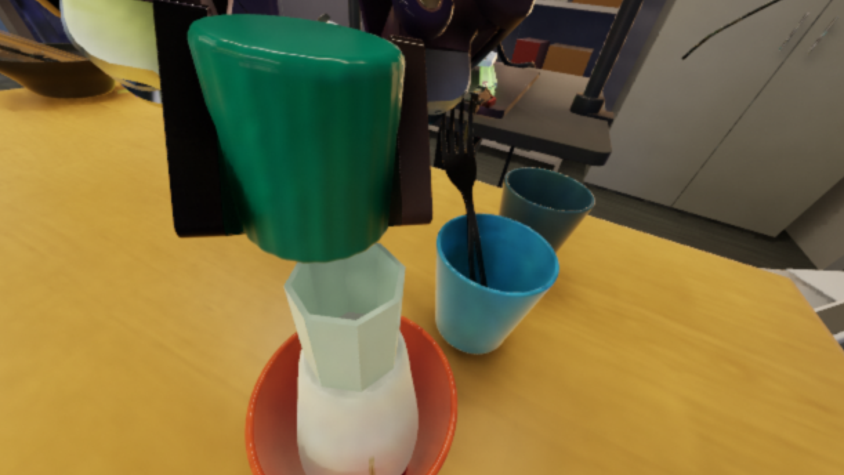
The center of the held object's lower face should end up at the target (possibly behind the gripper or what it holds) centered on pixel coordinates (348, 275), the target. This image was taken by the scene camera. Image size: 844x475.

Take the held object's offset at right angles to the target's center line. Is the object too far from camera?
Yes
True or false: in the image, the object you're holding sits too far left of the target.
True
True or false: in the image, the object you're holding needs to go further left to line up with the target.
False
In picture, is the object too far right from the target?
No
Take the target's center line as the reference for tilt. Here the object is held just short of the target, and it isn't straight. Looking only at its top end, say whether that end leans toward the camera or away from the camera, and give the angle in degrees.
Toward the camera, 3°
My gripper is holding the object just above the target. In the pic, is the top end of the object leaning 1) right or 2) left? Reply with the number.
1
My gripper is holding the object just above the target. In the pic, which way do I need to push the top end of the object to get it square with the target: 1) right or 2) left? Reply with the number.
2
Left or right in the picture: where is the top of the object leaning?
Right
